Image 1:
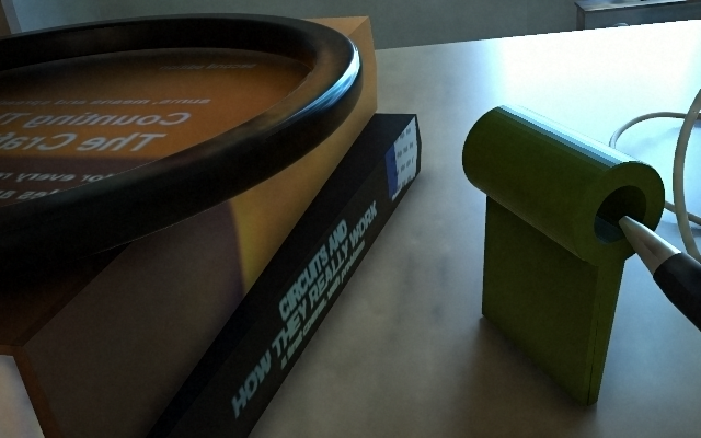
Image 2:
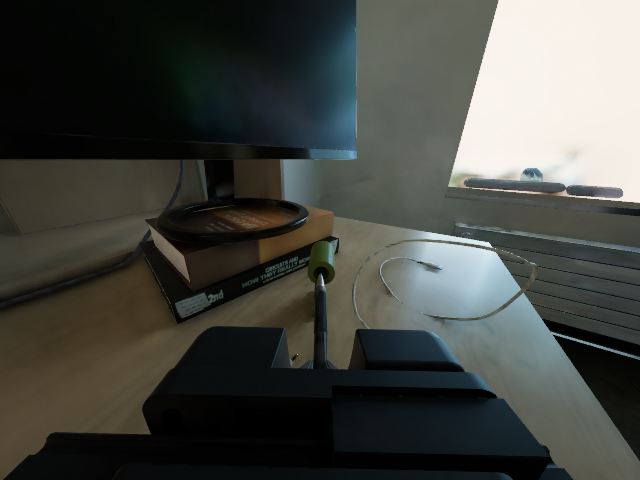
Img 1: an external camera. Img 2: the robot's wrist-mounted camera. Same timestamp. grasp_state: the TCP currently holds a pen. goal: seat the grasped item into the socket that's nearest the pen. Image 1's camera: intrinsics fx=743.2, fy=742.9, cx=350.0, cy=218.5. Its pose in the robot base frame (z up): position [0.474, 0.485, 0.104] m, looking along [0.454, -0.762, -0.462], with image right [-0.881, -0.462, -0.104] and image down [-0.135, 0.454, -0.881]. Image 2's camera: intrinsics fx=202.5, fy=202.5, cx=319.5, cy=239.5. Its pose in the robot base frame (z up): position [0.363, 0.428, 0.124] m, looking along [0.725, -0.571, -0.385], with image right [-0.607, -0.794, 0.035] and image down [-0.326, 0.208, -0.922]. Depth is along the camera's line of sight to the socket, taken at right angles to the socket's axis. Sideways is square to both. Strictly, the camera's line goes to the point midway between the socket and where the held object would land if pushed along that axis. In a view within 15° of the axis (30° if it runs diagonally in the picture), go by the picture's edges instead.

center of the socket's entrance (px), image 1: (620,216)
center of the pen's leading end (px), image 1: (623,219)
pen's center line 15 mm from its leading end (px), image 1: (666,263)
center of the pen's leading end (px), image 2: (320,274)
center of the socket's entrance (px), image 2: (321,273)
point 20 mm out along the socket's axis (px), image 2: (320,285)
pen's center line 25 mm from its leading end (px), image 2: (320,296)
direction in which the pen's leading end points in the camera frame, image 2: [0.02, -0.68, 0.73]
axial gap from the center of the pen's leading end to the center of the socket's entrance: 2 mm
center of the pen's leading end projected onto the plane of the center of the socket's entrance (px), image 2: (320,273)
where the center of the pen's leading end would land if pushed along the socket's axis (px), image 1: (618,217)

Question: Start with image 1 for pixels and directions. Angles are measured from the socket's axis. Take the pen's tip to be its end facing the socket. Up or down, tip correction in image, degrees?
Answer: Down 15°

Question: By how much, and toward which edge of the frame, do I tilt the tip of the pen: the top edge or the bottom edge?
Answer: 15° toward the bottom edge

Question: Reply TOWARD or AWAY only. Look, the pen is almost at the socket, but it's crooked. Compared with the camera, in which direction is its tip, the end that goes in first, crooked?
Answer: TOWARD

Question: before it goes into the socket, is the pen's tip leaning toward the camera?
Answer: yes

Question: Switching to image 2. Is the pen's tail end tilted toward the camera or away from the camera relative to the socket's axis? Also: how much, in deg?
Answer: away, 20 degrees

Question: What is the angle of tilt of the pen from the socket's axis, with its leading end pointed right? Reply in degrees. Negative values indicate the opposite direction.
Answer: -2
